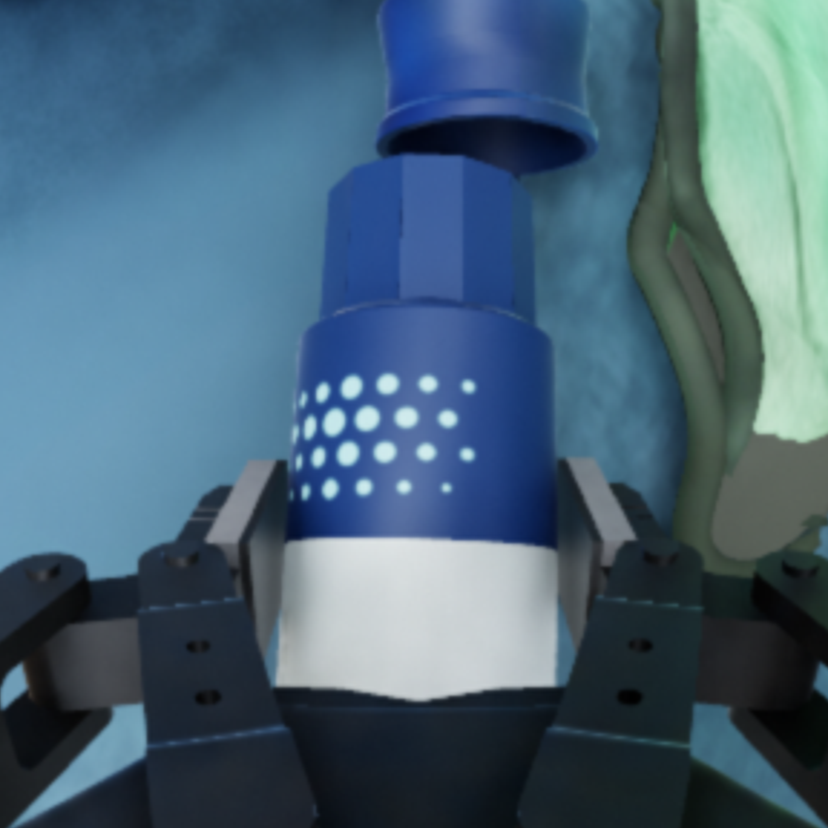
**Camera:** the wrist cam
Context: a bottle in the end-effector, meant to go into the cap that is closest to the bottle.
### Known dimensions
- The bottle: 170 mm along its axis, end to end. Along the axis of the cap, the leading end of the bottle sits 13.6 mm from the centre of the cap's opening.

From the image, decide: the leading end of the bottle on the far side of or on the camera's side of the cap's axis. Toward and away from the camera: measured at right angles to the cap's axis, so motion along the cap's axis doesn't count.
Camera's side

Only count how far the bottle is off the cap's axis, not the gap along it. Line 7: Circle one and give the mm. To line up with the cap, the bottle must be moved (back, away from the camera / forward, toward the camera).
Back, away from the camera, 6 mm

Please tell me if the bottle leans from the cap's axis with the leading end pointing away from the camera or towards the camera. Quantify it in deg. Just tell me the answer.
Away, 15.4°
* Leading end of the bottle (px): (429, 205)
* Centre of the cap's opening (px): (486, 150)
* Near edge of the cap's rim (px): (490, 118)
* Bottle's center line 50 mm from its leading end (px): (423, 448)
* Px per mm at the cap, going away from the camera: 1.3
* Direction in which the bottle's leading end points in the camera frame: [0.04, -0.94, 0.33]
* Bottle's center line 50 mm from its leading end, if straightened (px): (427, 453)
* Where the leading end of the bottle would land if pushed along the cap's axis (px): (430, 141)
